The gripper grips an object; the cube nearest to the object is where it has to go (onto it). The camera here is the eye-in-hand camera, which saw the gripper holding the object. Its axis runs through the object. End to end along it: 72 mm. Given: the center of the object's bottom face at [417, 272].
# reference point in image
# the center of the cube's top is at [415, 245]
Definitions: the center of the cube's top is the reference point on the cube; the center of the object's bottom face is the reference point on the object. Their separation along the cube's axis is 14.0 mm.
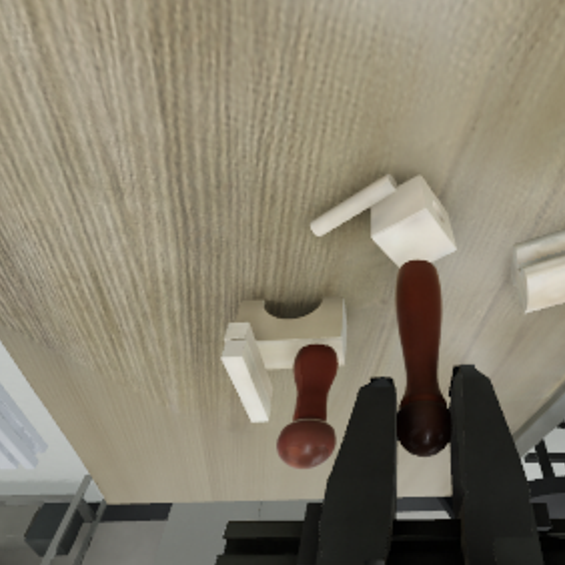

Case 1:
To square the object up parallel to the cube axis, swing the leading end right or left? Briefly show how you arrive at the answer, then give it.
Leading end at [417, 272]
50 mm back along its center line: [422, 383]
If it were straight, that would be at [431, 381]
The difference has a component of 9.0 px left
At about 2.98 px/mm, that's 9.0 / 2.98 = 3.0 mm
Its rear end leans asin(3.0 / 50) = 3° that way, so its leading end points right
Final answer: Left
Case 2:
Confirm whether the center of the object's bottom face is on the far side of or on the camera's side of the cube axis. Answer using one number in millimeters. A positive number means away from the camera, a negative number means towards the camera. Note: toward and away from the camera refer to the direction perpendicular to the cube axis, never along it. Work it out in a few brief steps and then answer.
Leading end at [417, 272], cube at [415, 245]
Gap along the axis ≈ 14.0 mm
Pushed straight on, it lands at [414, 250]
Its miss has a component of 4.9 px away from the camera
Scale that way ≈ 1.58 px/mm
Offset = 4.9 / 1.58 = 3.1 mm
Final answer: 3.1
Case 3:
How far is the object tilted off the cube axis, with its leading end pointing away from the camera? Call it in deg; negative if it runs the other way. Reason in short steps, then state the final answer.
Leading end at [417, 272]
50 mm back along its center line: [422, 383]
If it were straight, that would be at [431, 381]
The difference has a component of 1.0 px away from the camera
At about 1.48 px/mm, that's 1.0 / 1.48 = 0.7 mm
Its rear end leans asin(0.7 / 50) = 1° that way, so its leading end points towards the camera
Final answer: -1
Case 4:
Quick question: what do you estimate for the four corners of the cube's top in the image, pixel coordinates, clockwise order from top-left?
[370, 238], [426, 209], [457, 251], [405, 275]
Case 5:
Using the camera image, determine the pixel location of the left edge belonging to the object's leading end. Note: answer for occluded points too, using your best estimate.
[397, 273]
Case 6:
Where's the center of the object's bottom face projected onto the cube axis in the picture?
[418, 267]
